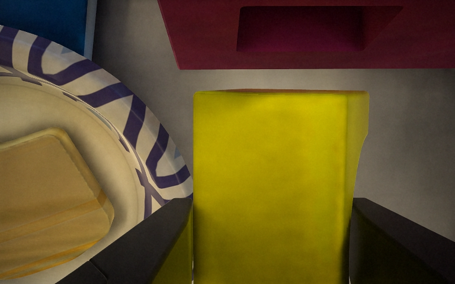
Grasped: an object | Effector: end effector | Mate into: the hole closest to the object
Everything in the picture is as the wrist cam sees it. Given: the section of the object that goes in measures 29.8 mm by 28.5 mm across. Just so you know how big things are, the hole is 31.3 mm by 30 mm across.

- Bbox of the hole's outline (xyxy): [235, 5, 406, 51]
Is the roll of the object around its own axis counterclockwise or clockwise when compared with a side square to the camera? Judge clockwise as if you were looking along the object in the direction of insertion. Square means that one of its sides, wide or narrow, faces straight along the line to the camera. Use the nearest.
Counterclockwise
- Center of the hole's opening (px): [309, 31]
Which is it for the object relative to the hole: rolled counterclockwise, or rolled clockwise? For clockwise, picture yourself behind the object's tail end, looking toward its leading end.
Counterclockwise
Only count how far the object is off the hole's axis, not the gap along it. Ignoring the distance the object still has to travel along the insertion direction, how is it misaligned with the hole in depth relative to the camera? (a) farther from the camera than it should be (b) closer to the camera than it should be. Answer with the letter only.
b
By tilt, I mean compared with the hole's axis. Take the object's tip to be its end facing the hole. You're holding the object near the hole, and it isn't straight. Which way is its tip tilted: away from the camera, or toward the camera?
toward
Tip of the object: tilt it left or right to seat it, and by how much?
Left by 3°
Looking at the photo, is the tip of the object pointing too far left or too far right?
It's pointing too far right.
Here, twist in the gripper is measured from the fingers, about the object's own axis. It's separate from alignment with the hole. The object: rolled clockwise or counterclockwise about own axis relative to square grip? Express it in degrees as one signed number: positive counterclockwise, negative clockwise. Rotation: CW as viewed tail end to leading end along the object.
23
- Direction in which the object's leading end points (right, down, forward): [0.01, -0.99, -0.13]
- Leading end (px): [286, 90]
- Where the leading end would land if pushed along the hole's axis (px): [285, 25]
